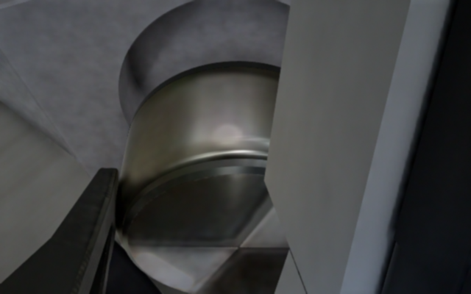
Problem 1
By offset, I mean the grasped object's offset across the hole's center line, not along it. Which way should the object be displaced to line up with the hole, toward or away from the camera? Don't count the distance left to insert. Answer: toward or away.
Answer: toward
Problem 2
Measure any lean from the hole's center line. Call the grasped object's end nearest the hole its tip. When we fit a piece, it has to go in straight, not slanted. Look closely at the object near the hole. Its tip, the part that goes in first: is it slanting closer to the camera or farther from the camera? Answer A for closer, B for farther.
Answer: A
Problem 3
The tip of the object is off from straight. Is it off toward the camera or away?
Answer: toward
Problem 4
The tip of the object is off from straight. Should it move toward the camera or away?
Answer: away
